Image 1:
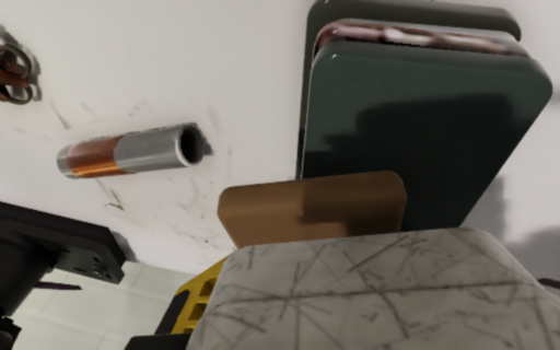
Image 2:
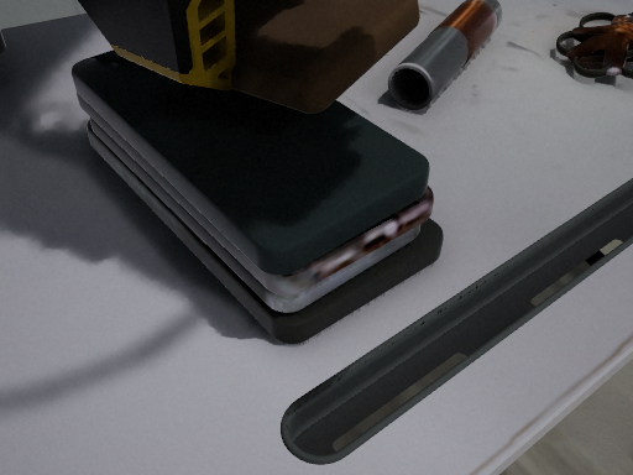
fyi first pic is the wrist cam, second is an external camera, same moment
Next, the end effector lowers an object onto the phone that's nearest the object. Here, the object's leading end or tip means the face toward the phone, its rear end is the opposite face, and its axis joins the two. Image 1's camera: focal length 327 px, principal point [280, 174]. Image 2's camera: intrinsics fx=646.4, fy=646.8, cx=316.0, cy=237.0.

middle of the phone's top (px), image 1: [375, 215]
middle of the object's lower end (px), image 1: [318, 240]
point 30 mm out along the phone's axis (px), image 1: [373, 273]
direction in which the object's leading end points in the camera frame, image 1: [0.00, -0.78, 0.63]
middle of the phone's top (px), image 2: [232, 108]
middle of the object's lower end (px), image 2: [278, 43]
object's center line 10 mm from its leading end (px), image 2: [271, 20]
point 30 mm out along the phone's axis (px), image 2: [226, 34]
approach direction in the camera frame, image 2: [-0.01, 0.74, 0.67]
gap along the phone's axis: 19 mm
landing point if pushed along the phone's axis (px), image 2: [279, 86]
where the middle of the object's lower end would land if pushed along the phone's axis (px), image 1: [323, 208]

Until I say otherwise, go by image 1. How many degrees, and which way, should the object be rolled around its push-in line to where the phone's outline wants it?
11° clockwise.

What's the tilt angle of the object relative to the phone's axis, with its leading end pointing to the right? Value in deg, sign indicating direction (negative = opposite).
-13

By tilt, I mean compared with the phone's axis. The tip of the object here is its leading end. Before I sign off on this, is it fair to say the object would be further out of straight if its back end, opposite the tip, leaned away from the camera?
Yes

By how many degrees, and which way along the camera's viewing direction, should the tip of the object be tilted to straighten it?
6° away from the camera

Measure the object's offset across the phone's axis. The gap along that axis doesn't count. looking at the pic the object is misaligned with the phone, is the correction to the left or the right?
to the right

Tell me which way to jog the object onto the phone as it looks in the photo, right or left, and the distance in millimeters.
Right, 24 millimeters
